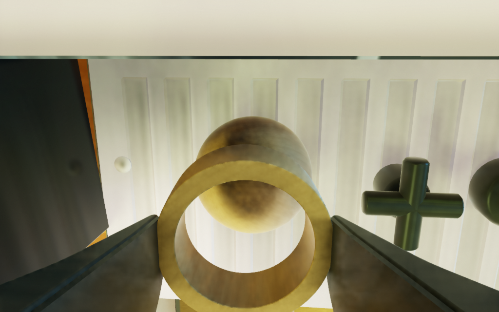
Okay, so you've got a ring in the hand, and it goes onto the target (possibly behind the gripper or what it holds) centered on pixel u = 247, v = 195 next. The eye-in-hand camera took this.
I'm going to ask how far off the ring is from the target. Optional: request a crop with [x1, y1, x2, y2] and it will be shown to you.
[110, 82, 340, 312]
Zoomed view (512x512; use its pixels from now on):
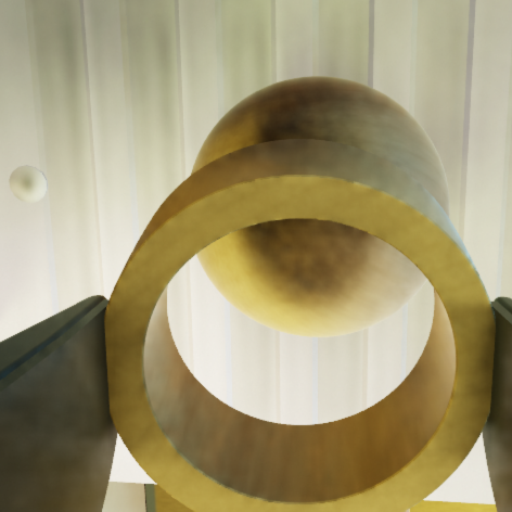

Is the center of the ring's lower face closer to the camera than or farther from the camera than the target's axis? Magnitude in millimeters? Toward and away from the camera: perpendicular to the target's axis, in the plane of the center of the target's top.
farther, 1 mm

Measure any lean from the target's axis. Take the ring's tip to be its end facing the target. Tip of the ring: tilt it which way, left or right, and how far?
5° to the right

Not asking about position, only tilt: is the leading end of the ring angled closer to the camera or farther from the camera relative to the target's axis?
farther

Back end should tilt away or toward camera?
away

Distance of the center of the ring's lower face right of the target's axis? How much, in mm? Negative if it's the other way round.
+1

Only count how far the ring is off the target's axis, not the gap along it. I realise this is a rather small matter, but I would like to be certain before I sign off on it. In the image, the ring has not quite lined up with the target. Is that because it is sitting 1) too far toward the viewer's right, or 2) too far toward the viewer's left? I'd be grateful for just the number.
1
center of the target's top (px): (305, 253)
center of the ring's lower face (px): (300, 305)
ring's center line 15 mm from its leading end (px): (299, 365)
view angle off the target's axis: 22°

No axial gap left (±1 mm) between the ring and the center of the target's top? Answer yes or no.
no
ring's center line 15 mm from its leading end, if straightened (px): (286, 368)
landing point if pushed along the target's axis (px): (311, 260)
